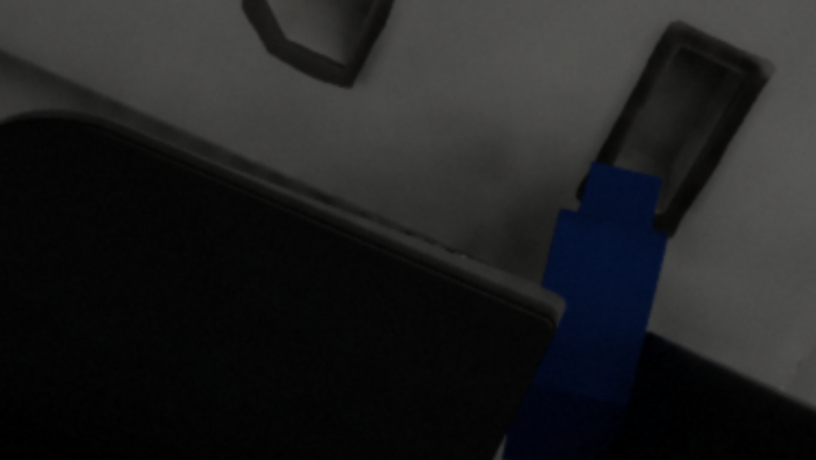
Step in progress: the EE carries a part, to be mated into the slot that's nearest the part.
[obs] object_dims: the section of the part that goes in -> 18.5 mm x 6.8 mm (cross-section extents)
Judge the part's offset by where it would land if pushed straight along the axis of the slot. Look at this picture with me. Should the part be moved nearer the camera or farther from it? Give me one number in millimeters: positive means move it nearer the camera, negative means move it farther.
+6.5 mm
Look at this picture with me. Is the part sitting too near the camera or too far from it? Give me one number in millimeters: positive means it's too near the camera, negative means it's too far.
-6.5 mm
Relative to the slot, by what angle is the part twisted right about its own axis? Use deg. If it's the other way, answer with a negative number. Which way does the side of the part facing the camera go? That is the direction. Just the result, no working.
-14
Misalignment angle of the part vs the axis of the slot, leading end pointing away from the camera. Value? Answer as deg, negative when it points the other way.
-4
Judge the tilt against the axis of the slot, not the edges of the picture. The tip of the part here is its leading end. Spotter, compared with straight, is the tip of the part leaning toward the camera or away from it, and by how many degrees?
Toward the camera, 4°
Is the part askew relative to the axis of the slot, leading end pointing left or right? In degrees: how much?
Right, 1°
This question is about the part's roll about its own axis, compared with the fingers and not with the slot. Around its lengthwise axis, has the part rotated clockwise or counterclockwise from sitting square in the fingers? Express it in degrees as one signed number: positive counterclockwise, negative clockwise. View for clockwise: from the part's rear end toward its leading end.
13
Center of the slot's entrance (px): (671, 135)
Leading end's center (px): (609, 243)
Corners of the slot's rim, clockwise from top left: (680, 44), (748, 77), (662, 220), (597, 190)
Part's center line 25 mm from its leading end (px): (565, 424)
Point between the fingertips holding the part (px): (586, 350)
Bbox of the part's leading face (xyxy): [559, 161, 662, 321]
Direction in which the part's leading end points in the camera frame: [0.10, -0.58, 0.81]
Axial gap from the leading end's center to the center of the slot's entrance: 11.3 mm
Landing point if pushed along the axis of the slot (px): (622, 181)
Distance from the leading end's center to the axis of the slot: 7.7 mm
